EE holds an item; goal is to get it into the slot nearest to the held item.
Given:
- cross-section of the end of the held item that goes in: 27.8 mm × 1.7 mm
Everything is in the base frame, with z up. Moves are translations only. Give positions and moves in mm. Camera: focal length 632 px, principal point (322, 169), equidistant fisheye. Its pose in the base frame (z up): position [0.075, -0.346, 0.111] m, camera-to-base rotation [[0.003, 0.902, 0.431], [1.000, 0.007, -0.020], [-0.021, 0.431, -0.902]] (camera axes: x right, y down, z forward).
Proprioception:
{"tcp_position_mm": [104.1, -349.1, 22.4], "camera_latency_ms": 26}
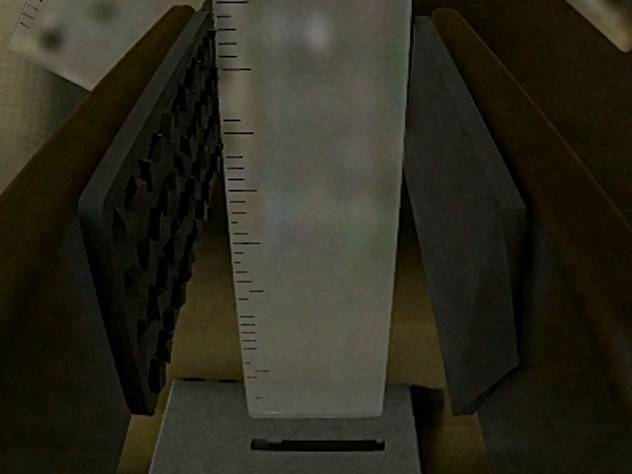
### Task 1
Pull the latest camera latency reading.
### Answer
26 ms

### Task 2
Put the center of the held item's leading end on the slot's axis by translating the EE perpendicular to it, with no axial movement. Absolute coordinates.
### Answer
[104.1, -348.5, 22.2]
